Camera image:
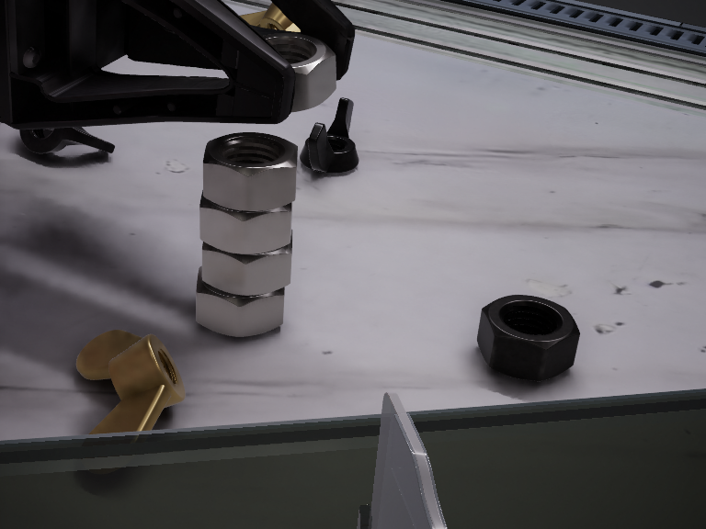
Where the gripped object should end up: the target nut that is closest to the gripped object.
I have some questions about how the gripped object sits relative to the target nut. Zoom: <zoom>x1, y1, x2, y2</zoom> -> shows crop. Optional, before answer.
<zoom>150, 0, 450, 300</zoom>
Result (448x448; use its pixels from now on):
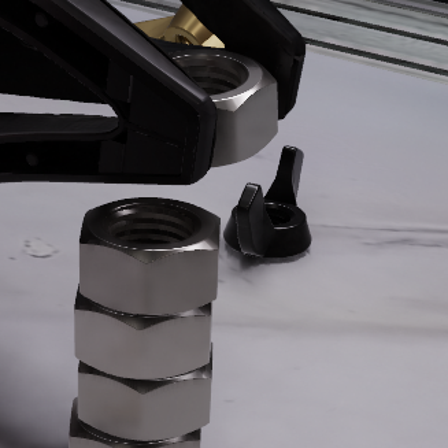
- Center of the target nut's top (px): (153, 222)
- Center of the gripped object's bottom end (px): (201, 139)
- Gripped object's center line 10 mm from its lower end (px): (198, 86)
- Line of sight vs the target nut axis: 66 degrees
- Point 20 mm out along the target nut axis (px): (156, 110)
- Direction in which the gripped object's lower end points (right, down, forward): [0.01, 0.82, 0.58]
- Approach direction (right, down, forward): [-0.07, 0.86, 0.50]
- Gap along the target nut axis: 11 mm
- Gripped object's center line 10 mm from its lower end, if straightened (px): (204, 84)
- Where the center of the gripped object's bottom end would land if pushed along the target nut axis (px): (198, 197)
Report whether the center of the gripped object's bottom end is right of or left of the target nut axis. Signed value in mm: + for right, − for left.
8
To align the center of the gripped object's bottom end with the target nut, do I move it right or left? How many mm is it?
Left, 8 mm
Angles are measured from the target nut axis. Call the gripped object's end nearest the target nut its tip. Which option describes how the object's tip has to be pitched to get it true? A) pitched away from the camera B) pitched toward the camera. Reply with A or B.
B
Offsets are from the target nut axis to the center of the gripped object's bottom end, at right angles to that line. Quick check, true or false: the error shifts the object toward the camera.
False
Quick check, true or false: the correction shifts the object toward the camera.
True
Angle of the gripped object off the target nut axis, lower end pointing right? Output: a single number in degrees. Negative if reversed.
5
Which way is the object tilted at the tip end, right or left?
Right
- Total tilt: 7 degrees
